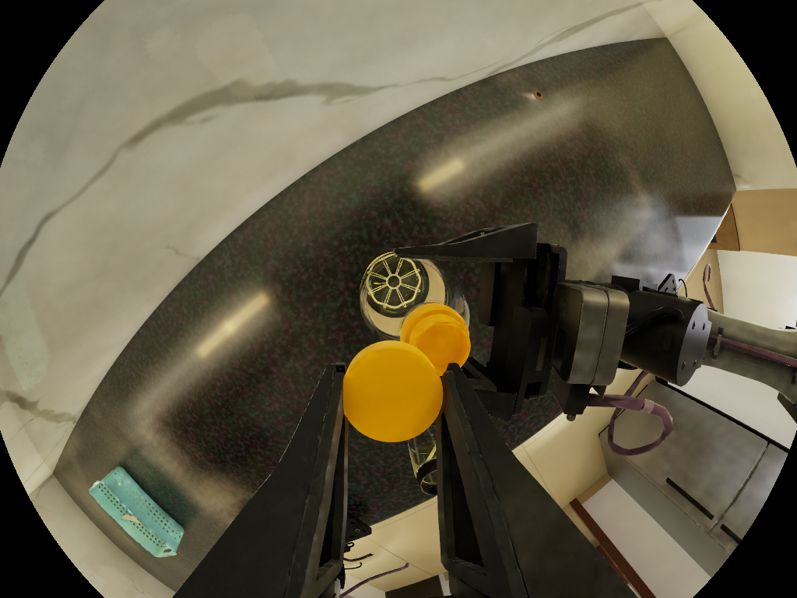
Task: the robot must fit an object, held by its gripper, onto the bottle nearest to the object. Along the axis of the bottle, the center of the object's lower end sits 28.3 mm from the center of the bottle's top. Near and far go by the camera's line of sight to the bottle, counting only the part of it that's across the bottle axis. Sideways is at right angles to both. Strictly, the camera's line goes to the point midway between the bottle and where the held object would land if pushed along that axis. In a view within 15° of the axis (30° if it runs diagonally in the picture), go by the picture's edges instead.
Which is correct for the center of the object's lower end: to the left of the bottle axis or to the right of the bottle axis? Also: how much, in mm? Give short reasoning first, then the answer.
Leading end at (390, 385), bottle at (442, 349)
Gap along the axis ≈ 28.3 mm
Pushed straight on, it lands at (386, 355)
Its miss has a component of 54.4 px to the left
Scale that way ≈ 2.44 px/mm
Offset = 54.4 / 2.44 = 22.3 mm
Answer: Left, 22.3 mm

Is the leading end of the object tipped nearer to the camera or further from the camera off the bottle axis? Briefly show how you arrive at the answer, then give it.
If it were straight, the object would be seen about 26° from end-on
It's seen about 16° from end-on
Its back end leans 26 - 16 = 10° nearer to the camera, so its leading end points further from the camera
Answer: Further

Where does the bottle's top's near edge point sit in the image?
(431, 322)

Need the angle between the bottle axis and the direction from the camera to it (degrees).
24°

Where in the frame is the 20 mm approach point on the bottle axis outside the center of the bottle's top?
(456, 367)

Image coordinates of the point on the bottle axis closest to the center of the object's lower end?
(463, 376)

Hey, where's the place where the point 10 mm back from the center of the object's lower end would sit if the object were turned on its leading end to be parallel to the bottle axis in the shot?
(393, 400)
